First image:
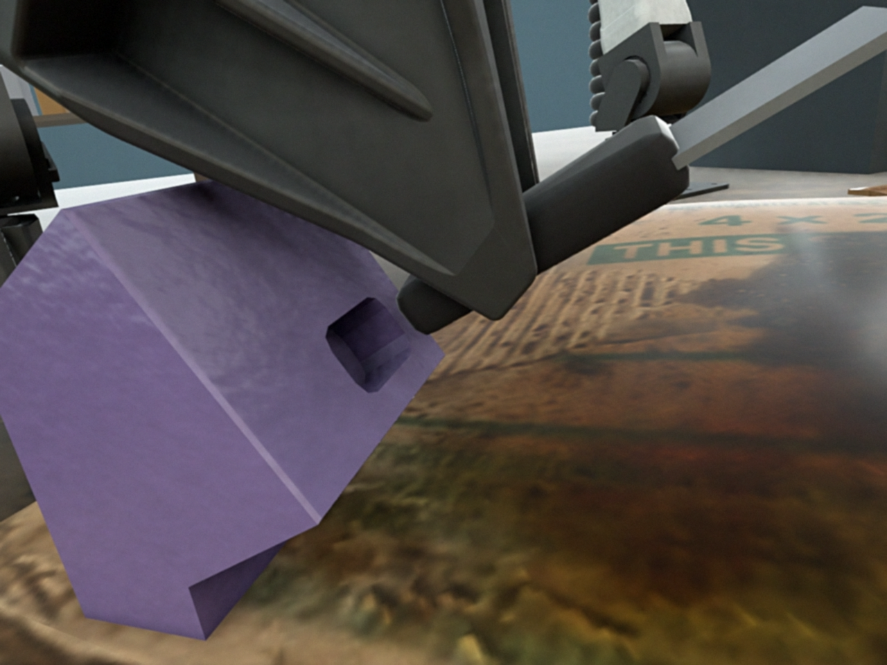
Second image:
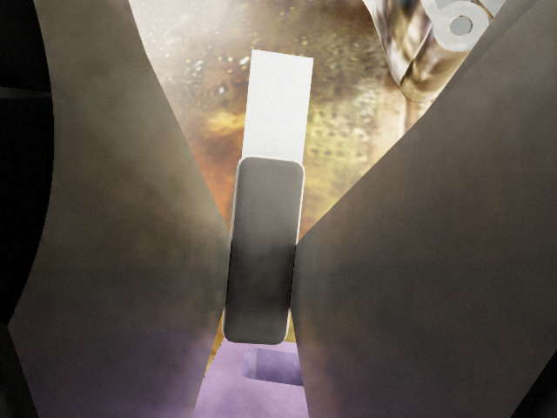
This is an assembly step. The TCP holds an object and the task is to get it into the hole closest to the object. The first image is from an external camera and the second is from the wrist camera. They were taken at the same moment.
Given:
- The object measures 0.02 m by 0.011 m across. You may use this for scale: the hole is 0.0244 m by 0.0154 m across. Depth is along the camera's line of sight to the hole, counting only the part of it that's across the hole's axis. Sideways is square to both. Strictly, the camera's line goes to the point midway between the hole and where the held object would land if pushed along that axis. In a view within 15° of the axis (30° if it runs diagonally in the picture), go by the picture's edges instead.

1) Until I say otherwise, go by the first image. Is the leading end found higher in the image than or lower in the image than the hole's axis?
higher
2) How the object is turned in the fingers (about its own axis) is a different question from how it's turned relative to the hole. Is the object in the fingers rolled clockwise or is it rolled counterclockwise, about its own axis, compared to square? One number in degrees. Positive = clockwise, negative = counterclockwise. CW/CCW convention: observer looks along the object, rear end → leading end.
-1
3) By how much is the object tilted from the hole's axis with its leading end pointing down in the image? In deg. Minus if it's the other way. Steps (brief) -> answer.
Leading end at (415, 302)
50 mm back along its center line: (642, 165)
If it were straight, that would be at (634, 152)
The difference has a component of 14.6 px down in the image
At about 6.06 px/mm, that's 14.6 / 6.06 = 2.4 mm
Its rear end leans asin(2.4 / 50) = 3° that way, so its leading end points up in the image
Answer: -3
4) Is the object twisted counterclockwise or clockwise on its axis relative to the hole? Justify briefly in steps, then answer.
Across its leading end, its midline runs from (400, 283) to (429, 319)
Matched to the hole, that would run from (402, 282) to (428, 321)
So it's rolled about 10° counterclockwise
Answer: counterclockwise
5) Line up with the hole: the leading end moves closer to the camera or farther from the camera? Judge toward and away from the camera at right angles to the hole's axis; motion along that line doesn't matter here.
closer
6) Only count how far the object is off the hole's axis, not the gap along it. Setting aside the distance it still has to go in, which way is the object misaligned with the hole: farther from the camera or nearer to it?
Farther
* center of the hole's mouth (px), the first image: (372, 341)
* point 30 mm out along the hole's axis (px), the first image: (490, 262)
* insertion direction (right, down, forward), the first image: [-0.75, 0.47, 0.46]
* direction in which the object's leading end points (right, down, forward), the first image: [-0.77, 0.43, 0.47]
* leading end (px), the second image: (253, 338)
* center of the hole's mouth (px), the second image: (280, 365)
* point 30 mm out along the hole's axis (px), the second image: (288, 273)
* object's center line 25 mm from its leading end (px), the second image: (261, 259)
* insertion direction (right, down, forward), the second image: [-0.08, 0.99, 0.10]
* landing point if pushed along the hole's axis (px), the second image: (251, 364)
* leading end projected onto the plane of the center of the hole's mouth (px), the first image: (386, 321)
